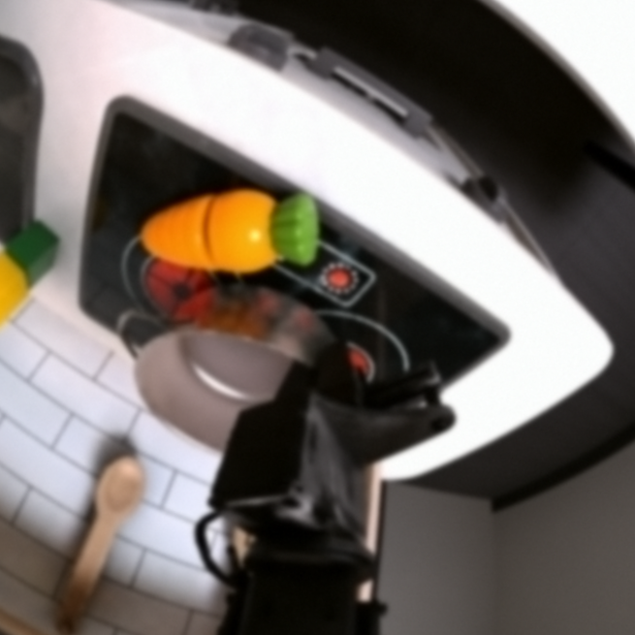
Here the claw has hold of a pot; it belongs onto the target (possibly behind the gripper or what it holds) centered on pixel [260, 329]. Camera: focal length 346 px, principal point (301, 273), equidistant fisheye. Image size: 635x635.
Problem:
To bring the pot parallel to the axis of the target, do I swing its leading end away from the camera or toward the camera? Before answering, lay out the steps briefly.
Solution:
If it were straight, the pot would be seen about 52° from end-on
It's seen about 47° from end-on
Its tail end leans 52 - 47 = 5° toward the camera, so its leading end points away from the camera
Answer: toward

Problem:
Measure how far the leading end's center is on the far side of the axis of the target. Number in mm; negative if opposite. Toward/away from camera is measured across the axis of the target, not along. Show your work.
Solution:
Leading end at (255, 349), target at (260, 329)
Gap along the axis ≈ 10.1 mm
Pushed straight on, it lands at (259, 338)
Its miss has a component of 8.4 px away from the camera
Scale that way ≈ 0.99 px/mm
Offset = 8.4 / 0.99 = 8.5 mm
Answer: 8.5
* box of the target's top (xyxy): [83, 108, 503, 442]
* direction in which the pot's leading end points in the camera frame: [0.13, -0.52, 0.84]
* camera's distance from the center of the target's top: 22.7 cm
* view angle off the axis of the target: 48°
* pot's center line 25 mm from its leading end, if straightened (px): (245, 379)
